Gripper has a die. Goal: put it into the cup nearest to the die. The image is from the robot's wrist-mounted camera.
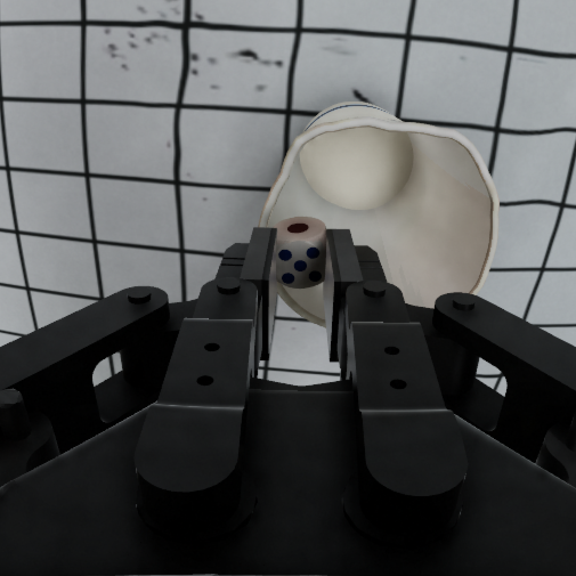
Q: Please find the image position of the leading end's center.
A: (300, 239)
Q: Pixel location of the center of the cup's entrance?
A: (386, 234)
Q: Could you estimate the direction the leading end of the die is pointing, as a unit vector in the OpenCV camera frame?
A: [0.05, -0.37, 0.93]
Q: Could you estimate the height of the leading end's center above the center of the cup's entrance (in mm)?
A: 1.0 mm
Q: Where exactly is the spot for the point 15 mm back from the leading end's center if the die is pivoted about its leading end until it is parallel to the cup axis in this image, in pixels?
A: (300, 264)
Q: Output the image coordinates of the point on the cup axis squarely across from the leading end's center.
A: (386, 236)
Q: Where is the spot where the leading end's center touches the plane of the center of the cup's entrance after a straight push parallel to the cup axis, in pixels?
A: (300, 237)
